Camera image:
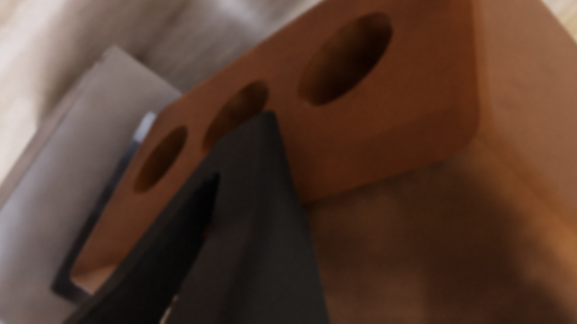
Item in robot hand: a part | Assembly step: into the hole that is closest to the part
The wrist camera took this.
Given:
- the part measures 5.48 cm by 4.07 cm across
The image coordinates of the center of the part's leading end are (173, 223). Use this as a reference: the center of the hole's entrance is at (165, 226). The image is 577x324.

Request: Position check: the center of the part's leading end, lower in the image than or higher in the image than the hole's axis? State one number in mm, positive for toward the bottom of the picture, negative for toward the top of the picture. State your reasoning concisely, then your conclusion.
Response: Leading end at (173, 223), hole at (165, 226)
Gap along the axis ≈ 5.3 mm
Pushed straight in, it lands at (165, 226)
Its miss has a component of 0.2 px toward the bottom of the picture
Scale that way ≈ 3.62 px/mm
Offset = 0.2 / 3.62 = 0.1 mm
So: +0.1
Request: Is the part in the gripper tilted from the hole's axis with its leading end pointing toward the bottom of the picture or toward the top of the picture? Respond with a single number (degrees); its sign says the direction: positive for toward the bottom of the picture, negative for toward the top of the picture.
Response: +1
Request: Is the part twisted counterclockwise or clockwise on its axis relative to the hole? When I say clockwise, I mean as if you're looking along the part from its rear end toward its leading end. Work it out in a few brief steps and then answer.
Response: Across its leading end, its midline runs from (117, 183) to (226, 261)
Matched to the hole, that would run from (116, 185) to (226, 259)
So it's rolled about 2° clockwise
So: Clockwise
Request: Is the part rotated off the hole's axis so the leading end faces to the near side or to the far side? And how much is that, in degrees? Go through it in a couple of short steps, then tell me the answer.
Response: If it were straight, the part would be seen about 28° from end-on
It's seen about 35° from end-on
Its rear end leans 35 - 28 = 7° to the far side, so its leading end points to the near side
So: 7° to the near side
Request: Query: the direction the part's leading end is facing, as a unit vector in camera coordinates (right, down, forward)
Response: [-0.61, 0.42, 0.67]
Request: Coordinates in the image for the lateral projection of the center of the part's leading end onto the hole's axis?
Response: (174, 223)
